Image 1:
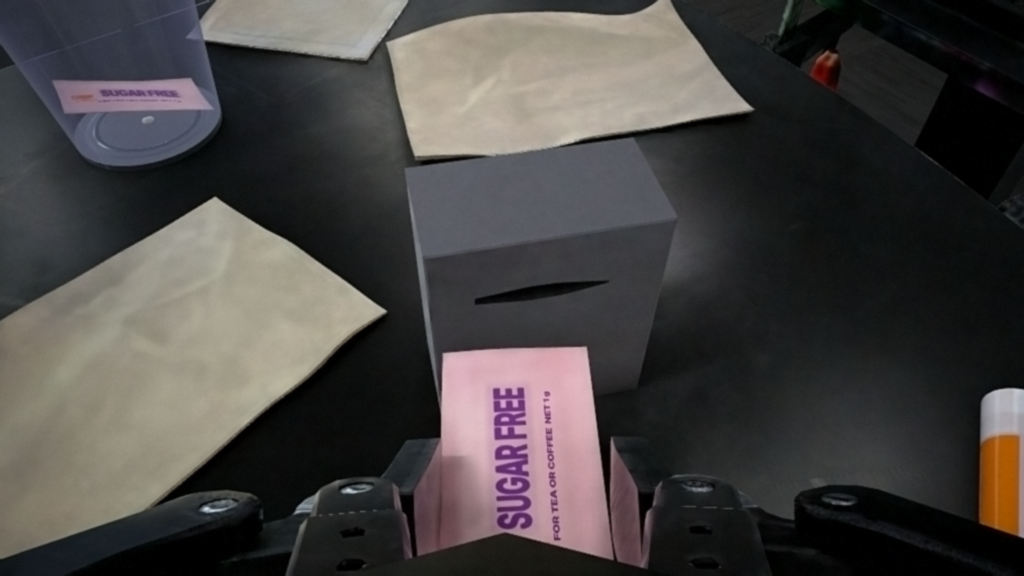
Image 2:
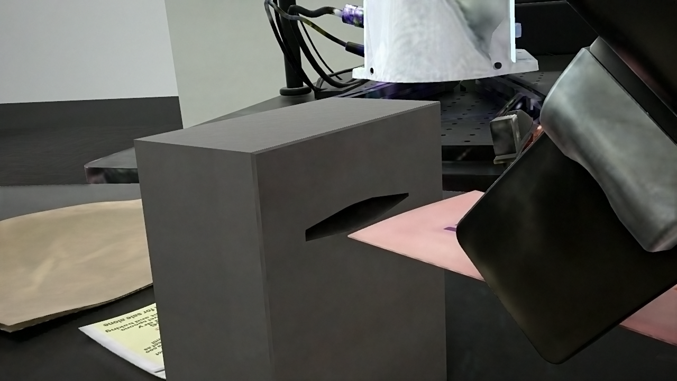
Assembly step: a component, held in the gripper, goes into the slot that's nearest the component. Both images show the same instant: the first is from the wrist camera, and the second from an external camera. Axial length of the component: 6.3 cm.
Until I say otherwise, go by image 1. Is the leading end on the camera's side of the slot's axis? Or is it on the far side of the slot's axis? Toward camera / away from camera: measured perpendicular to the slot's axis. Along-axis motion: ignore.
camera's side
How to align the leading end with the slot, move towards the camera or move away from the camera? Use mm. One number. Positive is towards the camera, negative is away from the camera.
-10
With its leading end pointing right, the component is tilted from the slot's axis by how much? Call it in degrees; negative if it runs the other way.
11
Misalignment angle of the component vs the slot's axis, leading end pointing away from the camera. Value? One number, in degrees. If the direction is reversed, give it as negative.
-1
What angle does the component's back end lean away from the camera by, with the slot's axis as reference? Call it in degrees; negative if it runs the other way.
1
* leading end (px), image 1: [515, 348]
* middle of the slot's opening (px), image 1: [543, 291]
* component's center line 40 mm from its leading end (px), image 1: [522, 508]
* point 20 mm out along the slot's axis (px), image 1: [562, 348]
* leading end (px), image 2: [415, 210]
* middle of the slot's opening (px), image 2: [361, 213]
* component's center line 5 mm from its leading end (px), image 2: [436, 216]
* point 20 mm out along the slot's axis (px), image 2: [440, 226]
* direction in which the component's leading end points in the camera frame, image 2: [-0.66, -0.20, 0.73]
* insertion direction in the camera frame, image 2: [-0.78, -0.11, 0.61]
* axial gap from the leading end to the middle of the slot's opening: 23 mm
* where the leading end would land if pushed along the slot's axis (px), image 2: [321, 195]
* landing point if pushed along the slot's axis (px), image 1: [495, 281]
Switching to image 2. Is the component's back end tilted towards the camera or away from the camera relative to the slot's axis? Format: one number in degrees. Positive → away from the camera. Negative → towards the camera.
-9
